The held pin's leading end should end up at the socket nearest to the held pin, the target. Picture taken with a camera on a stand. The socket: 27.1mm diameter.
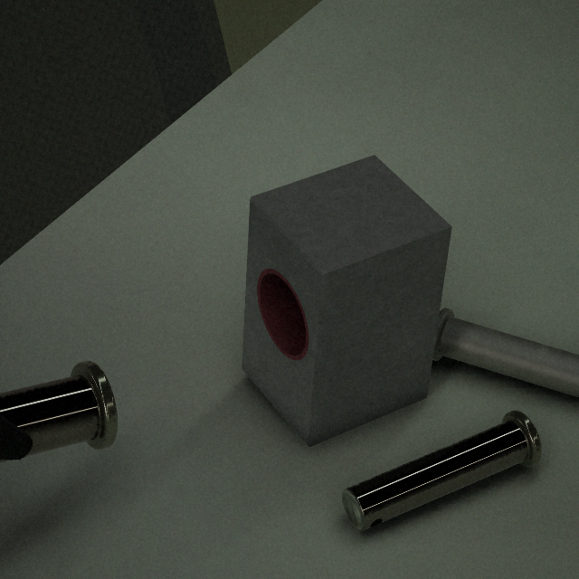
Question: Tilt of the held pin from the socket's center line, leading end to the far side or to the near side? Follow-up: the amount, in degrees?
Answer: Far side, 3°
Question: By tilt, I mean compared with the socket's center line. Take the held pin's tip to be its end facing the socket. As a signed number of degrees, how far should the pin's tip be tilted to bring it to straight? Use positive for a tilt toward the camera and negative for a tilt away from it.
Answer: +3°
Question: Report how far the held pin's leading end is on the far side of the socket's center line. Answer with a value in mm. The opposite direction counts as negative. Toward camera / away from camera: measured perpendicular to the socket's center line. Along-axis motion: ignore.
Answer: -0.5
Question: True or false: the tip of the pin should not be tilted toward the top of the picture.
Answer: False
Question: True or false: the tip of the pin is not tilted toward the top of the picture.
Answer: True
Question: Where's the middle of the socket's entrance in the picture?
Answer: (282, 314)
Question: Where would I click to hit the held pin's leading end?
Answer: (99, 403)
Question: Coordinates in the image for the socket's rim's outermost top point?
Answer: (266, 274)
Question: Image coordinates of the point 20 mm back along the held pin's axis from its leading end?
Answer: (36, 419)
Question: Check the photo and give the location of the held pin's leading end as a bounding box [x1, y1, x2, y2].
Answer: [81, 359, 119, 447]
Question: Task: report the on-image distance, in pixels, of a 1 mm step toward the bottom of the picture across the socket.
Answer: 3.2
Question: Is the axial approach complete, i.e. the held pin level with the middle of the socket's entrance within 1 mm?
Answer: No
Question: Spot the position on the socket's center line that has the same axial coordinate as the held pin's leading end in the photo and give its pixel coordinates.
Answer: (92, 386)
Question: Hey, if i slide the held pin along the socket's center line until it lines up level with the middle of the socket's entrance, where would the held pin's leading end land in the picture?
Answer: (289, 330)
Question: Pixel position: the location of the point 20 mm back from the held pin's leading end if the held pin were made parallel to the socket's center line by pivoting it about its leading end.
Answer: (38, 427)
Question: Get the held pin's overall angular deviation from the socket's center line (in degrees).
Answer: 7°
